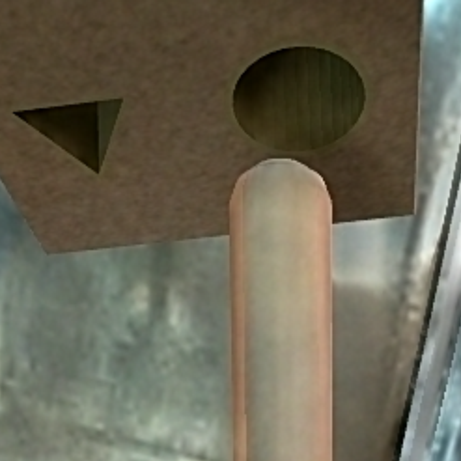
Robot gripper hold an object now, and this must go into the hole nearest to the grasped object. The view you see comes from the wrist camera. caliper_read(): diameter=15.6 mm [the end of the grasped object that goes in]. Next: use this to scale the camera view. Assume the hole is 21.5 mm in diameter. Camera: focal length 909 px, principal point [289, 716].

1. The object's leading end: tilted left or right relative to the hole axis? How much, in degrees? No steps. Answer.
2° right

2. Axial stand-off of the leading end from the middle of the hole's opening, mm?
17.4 mm

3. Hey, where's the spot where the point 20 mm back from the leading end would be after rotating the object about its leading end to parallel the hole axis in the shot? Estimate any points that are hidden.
[285, 294]

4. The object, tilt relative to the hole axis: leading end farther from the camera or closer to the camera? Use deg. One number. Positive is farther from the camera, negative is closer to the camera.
-14

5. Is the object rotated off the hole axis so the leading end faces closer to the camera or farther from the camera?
closer

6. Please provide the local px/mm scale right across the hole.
6.2

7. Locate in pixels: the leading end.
[279, 170]

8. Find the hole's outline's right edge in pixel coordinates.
[365, 98]

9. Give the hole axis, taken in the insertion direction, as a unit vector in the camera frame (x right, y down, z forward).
[-0.04, -0.99, 0.11]

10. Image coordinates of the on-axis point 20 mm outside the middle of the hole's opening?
[303, 217]

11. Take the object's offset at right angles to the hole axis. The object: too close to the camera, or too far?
Too close

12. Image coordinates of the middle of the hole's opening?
[298, 102]
